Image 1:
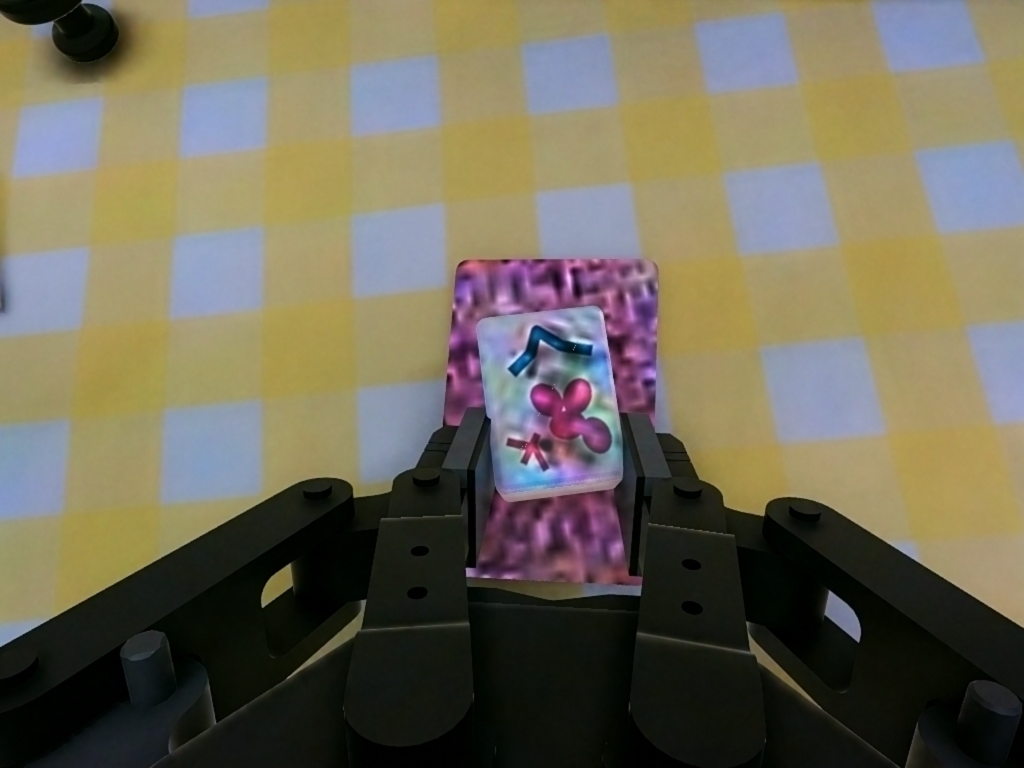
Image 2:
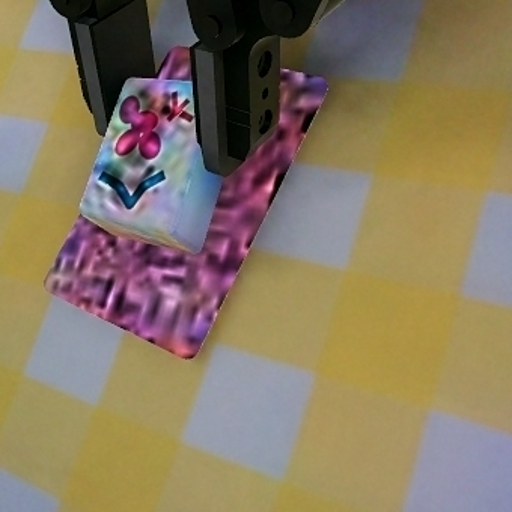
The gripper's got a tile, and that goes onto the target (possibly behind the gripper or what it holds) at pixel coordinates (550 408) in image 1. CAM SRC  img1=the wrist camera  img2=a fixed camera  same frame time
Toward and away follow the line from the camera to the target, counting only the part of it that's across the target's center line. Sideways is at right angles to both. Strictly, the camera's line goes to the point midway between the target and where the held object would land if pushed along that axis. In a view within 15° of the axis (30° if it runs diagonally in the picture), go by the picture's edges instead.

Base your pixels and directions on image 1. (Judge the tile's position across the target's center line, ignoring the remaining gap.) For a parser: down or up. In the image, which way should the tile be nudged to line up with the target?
up

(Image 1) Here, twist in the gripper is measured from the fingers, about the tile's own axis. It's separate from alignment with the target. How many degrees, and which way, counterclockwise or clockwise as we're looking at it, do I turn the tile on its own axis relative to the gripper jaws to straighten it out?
8.9 degrees clockwise

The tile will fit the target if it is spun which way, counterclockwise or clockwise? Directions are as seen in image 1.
clockwise
